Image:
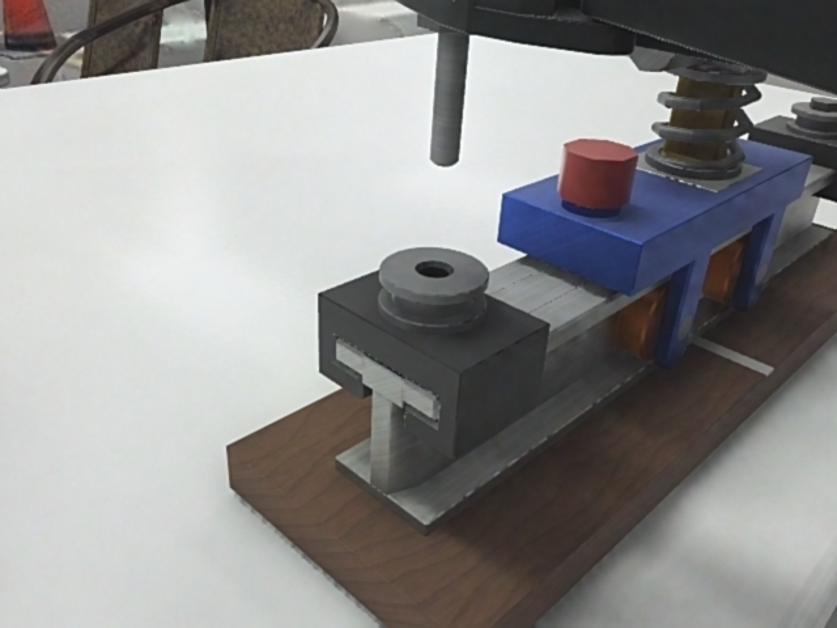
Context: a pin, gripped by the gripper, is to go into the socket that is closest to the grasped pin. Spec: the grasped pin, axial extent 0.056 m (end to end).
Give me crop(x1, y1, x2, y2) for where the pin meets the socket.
crop(340, 20, 660, 340)
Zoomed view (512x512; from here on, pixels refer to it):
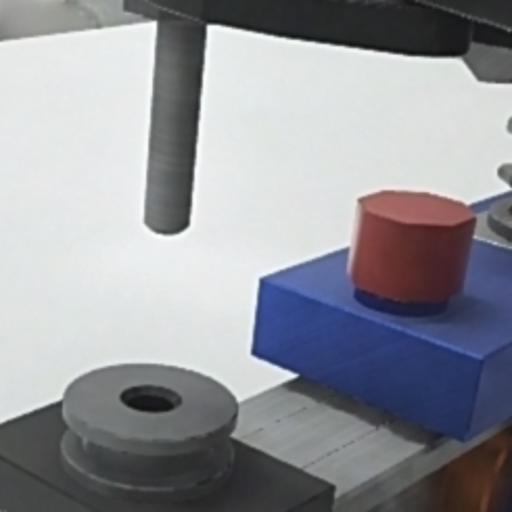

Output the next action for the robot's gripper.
It's lined up and straight, so guide it straight in.

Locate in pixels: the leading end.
(166, 230)

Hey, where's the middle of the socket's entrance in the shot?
(150, 398)

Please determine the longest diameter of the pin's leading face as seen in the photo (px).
47 px

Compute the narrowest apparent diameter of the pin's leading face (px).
15 px

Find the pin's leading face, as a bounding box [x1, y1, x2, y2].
[142, 222, 189, 238]

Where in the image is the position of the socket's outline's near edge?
(150, 410)

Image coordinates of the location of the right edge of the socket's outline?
(177, 400)

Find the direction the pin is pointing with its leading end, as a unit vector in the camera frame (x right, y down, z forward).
[-0.06, 0.87, 0.49]

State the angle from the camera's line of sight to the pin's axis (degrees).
72°

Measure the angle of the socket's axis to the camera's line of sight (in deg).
64°

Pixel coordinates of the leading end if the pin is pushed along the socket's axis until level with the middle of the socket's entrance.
(153, 399)

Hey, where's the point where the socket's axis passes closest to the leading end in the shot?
(162, 229)
